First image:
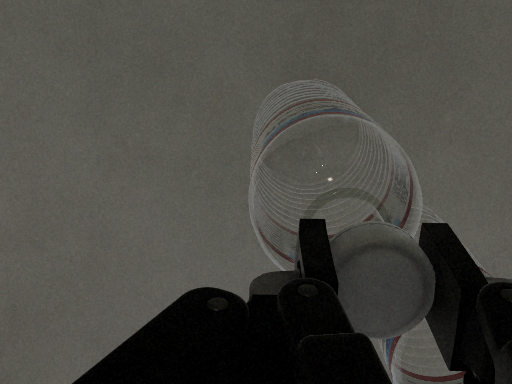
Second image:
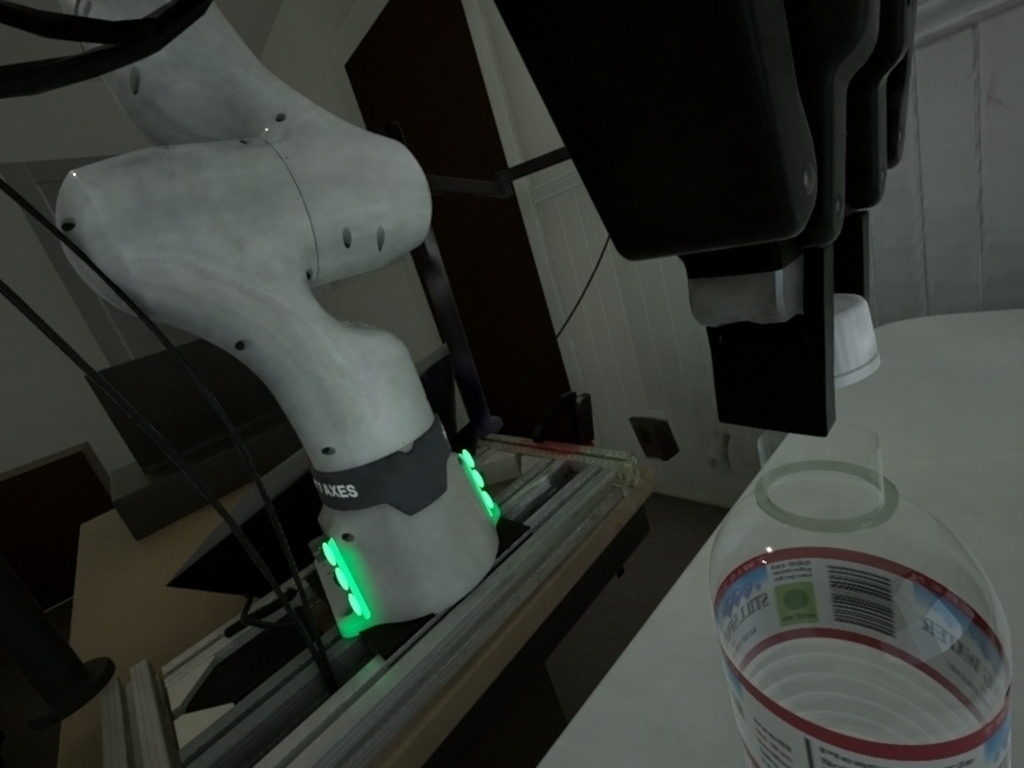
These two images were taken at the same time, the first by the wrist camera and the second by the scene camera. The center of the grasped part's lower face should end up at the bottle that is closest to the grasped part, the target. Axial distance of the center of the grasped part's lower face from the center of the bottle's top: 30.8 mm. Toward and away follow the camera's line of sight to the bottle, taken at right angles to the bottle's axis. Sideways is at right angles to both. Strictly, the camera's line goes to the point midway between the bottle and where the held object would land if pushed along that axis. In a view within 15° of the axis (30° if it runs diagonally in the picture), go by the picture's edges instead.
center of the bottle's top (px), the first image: [346, 233]
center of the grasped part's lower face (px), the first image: [370, 270]
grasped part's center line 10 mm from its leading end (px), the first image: [377, 283]
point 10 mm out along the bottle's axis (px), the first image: [350, 245]
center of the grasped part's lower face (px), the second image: [804, 371]
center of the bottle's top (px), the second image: [820, 489]
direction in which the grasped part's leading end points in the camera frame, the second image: [0.35, 0.91, 0.21]
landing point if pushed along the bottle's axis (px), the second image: [819, 484]
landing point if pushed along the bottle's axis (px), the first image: [353, 231]
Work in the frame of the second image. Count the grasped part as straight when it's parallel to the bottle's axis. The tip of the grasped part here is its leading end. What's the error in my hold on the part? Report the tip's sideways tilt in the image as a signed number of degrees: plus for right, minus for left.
5°
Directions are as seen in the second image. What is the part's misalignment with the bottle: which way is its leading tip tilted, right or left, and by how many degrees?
Right, 5 degrees
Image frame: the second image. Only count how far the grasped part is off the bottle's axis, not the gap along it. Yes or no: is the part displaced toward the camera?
No
